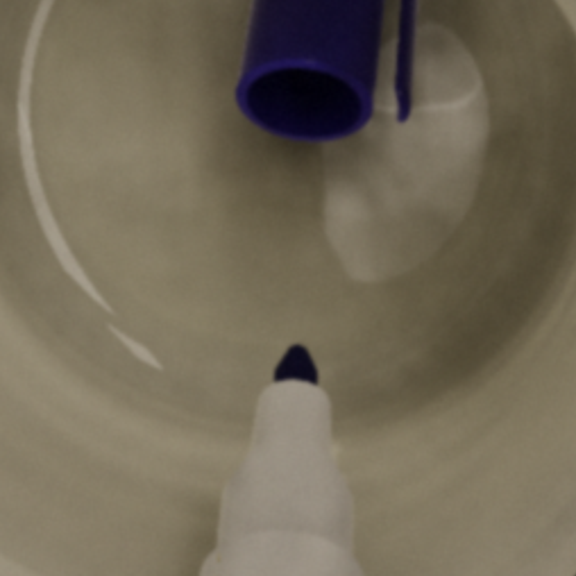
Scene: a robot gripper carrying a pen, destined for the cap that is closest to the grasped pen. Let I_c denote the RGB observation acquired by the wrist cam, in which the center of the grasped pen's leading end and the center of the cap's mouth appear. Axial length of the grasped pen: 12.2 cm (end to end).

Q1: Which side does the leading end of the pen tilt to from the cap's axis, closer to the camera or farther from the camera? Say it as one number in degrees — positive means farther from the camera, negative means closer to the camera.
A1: 14
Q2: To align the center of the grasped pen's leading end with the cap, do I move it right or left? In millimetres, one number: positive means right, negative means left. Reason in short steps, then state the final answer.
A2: Leading end at (297, 347), cap at (304, 103)
Gap along the axis ≈ 32.9 mm
Pushed straight in, it lands at (331, 89)
Its miss has a component of 25.6 px right
Scale that way ≈ 8.86 px/mm
Offset = 25.6 / 8.86 = 2.9 mm
=> -2.9
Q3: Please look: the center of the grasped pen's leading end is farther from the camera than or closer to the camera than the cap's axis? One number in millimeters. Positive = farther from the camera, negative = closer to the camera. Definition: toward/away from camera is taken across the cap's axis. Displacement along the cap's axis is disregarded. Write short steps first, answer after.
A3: Leading end at (297, 347), cap at (304, 103)
Gap along the axis ≈ 32.9 mm
Pushed straight in, it lands at (331, 89)
Its miss has a component of 17.7 px closer to the camera
Scale that way ≈ 5.2 px/mm
Offset = 17.7 / 5.2 = 3.4 mm
=> -3.4
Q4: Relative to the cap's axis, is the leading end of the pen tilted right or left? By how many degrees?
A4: 3 degrees left
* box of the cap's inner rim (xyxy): [246, 68, 361, 136]
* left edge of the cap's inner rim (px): (246, 95)
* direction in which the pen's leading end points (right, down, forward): [0.02, -0.61, 0.79]
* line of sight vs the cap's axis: 54 degrees
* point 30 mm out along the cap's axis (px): (271, 335)
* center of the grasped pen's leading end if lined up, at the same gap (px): (267, 359)
